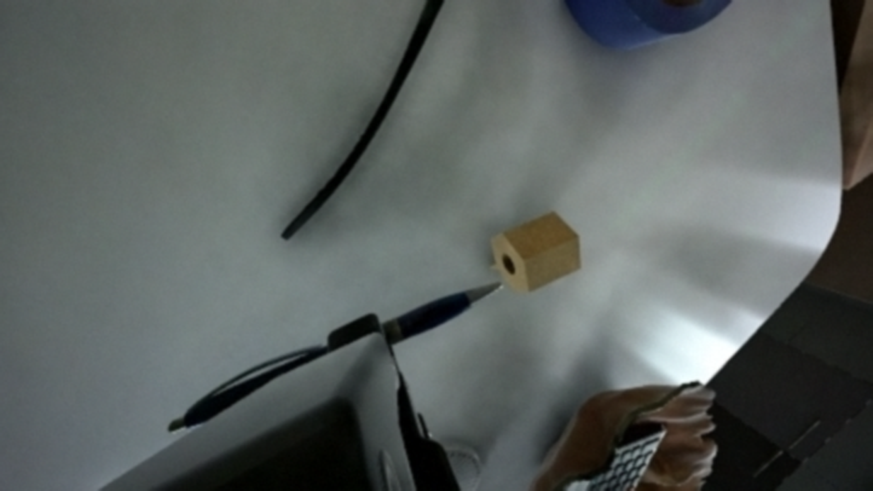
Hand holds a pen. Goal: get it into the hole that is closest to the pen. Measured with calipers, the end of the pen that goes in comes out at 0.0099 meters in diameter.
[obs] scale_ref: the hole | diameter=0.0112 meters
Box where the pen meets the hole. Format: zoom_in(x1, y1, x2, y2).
zoom_in(410, 210, 590, 390)
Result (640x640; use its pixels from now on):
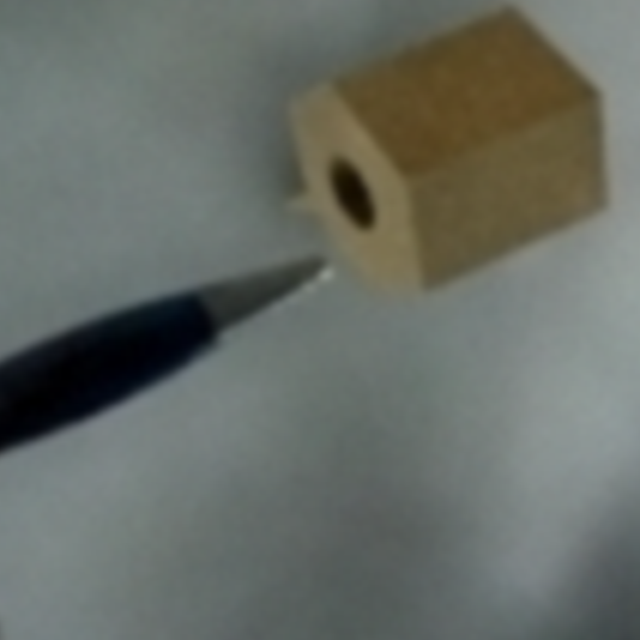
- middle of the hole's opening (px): (350, 191)
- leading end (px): (325, 265)
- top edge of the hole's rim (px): (332, 154)
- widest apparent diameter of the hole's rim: 83 px
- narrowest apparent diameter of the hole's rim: 31 px
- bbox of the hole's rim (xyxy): [328, 153, 374, 230]
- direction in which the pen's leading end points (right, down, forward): [0.92, -0.34, 0.20]

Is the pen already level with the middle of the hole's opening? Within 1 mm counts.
no
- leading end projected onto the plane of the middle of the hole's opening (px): (370, 245)
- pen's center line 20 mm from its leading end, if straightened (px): (194, 324)

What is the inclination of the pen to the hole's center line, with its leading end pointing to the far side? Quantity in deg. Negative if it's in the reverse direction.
2

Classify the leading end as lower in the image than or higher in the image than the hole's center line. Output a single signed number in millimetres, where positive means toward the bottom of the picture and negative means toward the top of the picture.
7.6

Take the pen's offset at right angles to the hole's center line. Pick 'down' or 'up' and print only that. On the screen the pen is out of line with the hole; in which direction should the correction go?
up

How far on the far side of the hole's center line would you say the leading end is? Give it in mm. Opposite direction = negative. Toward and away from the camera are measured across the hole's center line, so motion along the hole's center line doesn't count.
2.1
